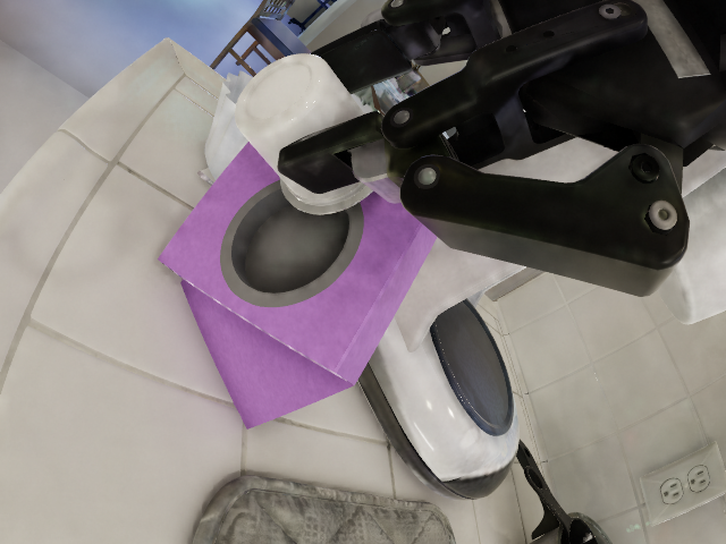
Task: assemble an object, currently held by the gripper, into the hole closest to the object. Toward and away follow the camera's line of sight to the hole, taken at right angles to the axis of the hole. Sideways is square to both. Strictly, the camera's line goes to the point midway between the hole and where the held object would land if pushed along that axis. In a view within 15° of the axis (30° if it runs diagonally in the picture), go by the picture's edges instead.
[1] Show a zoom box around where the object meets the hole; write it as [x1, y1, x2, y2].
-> [160, 10, 520, 370]
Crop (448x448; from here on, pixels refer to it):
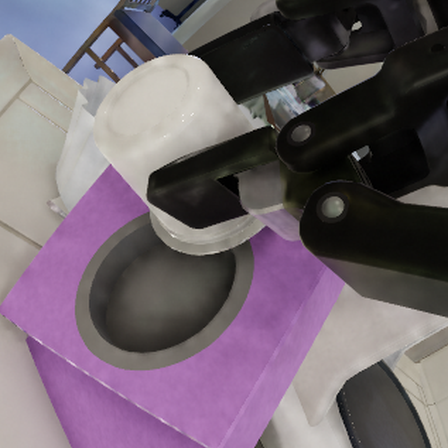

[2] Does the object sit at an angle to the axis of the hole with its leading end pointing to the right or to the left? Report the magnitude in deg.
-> Right, 10°

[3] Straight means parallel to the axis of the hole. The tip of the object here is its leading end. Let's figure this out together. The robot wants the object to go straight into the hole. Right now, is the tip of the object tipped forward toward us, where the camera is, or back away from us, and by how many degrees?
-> Back away from us, 5 degrees.

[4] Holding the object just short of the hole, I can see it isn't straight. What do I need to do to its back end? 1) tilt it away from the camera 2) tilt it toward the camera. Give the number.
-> 1

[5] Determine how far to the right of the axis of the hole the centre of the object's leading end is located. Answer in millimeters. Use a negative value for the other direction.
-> 30.6

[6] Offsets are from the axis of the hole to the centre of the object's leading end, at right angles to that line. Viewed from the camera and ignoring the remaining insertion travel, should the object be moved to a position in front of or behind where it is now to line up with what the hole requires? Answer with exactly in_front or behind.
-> in_front

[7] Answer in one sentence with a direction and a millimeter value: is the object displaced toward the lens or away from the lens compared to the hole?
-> It is displaced 16.9 mm away from the lens.
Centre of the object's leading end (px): (216, 187)
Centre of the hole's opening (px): (158, 279)
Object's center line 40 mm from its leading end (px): (154, 109)
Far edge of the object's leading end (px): (187, 146)
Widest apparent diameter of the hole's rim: 161 px
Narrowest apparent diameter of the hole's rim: 119 px
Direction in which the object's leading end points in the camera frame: [0.35, 0.29, 0.89]
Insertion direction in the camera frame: [0.24, 0.45, 0.86]
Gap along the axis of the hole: 5.8 mm
